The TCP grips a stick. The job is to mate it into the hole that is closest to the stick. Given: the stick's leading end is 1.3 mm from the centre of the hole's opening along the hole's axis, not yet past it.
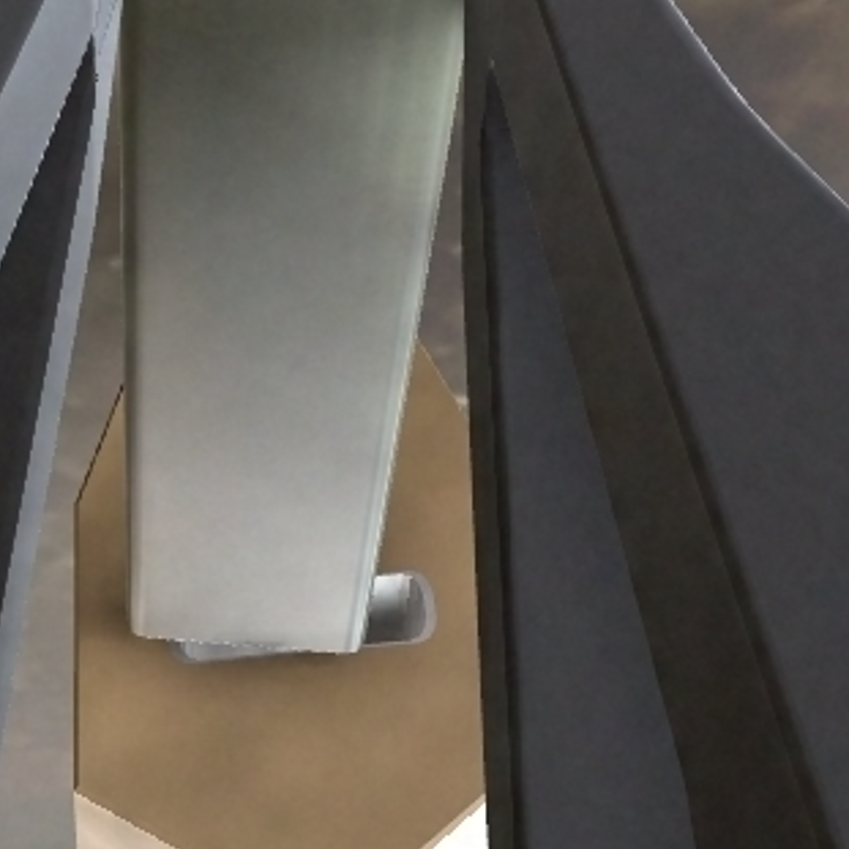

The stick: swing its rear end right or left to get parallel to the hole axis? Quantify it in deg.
Left, 1°

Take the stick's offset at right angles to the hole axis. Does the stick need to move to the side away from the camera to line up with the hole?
Yes

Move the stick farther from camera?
Yes

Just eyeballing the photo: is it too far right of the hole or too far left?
It's too far left.

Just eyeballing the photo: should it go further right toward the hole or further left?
It should go further right.

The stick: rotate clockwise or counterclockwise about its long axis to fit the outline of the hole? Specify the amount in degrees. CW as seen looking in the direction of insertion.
Counterclockwise, 9°

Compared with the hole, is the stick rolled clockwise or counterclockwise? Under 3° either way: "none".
Clockwise

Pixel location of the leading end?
[246, 626]

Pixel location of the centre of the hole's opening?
[302, 616]

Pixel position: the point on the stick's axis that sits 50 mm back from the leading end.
[266, 360]

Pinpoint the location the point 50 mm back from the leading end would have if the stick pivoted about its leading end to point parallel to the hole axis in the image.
[262, 322]

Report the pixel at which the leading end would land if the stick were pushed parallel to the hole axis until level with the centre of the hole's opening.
[245, 632]

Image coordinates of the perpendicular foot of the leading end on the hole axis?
[302, 609]
